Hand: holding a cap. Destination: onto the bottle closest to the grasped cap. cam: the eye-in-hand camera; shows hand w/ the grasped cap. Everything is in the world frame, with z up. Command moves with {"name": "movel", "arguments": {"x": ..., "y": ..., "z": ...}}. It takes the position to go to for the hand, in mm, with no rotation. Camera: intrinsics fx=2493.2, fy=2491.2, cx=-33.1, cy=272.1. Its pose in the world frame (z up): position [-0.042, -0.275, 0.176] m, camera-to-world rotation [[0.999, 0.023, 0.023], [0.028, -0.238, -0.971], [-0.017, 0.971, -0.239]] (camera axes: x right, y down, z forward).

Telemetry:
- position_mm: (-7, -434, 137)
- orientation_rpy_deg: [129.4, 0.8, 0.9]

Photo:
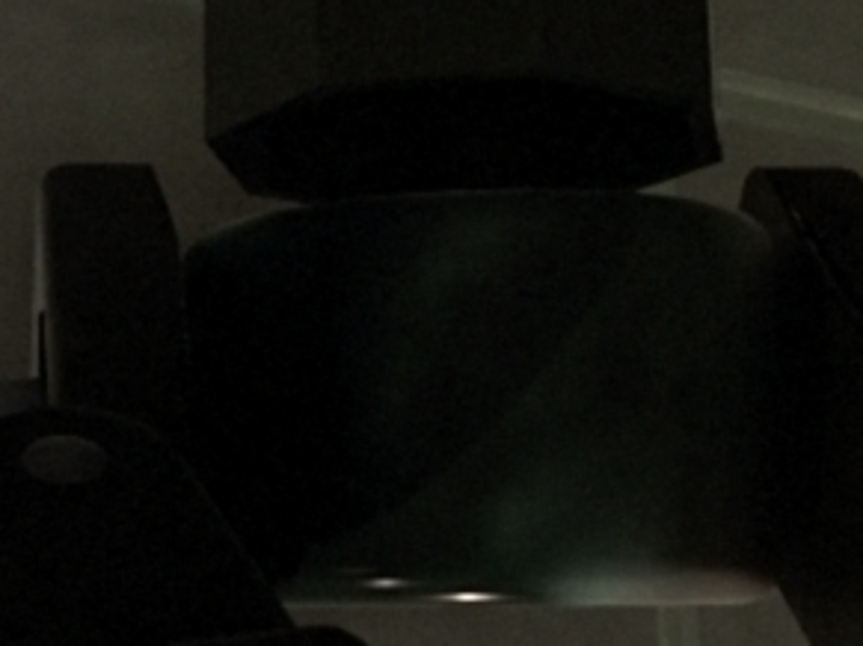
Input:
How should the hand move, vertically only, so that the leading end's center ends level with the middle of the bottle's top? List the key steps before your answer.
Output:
Now at (-7, -434, 137)
Move by (0, 0, -3)
x: -7 + 0 = -7
y: -434 + 0 = -434
z: 137 - 3 = 134
Final answer: {"name": "movel", "arguments": {"x": -7, "y": -434, "z": 134}}
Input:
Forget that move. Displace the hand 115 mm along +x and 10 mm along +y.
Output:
{"name": "movel", "arguments": {"x": 108, "y": -424, "z": 137}}
